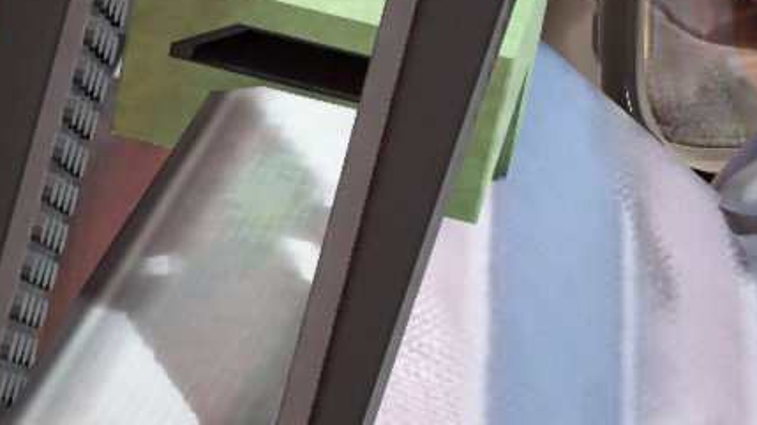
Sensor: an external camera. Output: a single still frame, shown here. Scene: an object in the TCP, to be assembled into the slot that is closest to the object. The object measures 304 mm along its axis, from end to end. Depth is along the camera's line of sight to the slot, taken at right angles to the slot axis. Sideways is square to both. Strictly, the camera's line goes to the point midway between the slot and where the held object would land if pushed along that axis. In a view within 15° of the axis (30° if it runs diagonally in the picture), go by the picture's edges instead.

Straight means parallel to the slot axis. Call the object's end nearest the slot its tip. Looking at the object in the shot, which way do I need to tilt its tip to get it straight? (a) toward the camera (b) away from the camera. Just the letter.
a

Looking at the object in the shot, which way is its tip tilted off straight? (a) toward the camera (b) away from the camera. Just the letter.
b
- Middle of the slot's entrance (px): [316, 67]
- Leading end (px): [326, 114]
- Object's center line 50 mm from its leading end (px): [261, 235]
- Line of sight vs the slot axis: 24°
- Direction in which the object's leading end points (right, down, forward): [0.16, -0.28, 0.95]
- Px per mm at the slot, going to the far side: 6.8
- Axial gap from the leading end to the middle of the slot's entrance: 13.7 mm
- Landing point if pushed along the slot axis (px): [344, 74]
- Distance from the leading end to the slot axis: 3.9 mm
